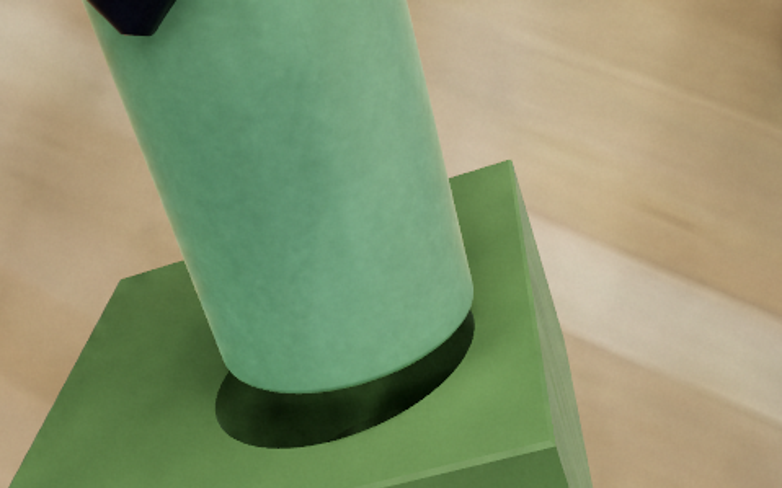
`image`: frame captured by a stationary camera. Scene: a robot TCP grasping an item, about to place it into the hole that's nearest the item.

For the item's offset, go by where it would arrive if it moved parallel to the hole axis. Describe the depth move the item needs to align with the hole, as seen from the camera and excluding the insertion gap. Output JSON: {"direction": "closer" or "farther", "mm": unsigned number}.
{"direction": "closer", "mm": 0.8}
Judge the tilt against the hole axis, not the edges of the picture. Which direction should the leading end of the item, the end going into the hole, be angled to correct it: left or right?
right
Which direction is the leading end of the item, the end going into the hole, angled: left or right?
left
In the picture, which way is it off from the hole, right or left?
right
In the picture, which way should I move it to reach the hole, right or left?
left
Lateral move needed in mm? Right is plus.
-3.0 mm
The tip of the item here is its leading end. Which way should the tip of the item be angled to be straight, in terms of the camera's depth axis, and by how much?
Toward the camera, 1.9°
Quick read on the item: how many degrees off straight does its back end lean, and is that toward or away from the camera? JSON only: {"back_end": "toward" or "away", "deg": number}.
{"back_end": "toward", "deg": 1.9}
